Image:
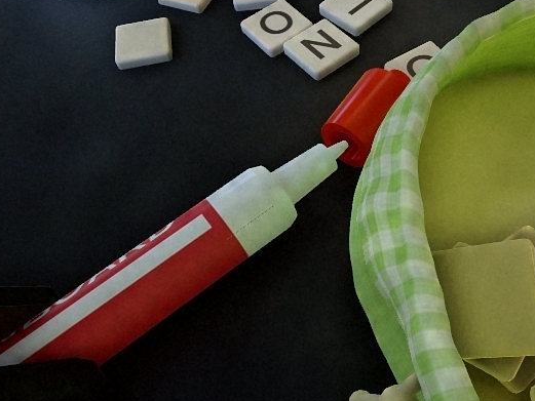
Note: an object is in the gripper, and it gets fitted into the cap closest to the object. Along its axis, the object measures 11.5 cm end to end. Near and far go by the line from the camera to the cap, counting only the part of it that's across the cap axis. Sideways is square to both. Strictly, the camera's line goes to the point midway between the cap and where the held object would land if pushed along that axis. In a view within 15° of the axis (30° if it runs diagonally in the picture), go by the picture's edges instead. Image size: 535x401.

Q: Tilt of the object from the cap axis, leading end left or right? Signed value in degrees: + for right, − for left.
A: 13
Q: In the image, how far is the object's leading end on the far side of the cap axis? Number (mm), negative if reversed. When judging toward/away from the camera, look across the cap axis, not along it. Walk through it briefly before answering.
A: Leading end at (346, 143), cap at (344, 146)
Gap along the axis ≈ 3.0 mm
Pushed straight in, it lands at (353, 135)
Its miss has a component of 13.5 px closer to the camera
Scale that way ≈ 1.91 px/mm
Offset = 13.5 / 1.91 = 7.1 mm
=> -7.1
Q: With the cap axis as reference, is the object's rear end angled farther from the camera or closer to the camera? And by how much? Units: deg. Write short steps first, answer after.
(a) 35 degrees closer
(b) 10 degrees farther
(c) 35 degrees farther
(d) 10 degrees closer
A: If it were straight, the object would be seen about 60° from end-on
It's seen about 70° from end-on
Its rear end leans 70 - 60 = 10° farther from the camera, so its leading end points closer to the camera
=> b
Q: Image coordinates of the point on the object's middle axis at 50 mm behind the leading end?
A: (187, 256)
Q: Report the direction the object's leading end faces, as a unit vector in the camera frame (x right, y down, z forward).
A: [0.79, -0.59, 0.18]
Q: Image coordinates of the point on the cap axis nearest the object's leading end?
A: (338, 153)
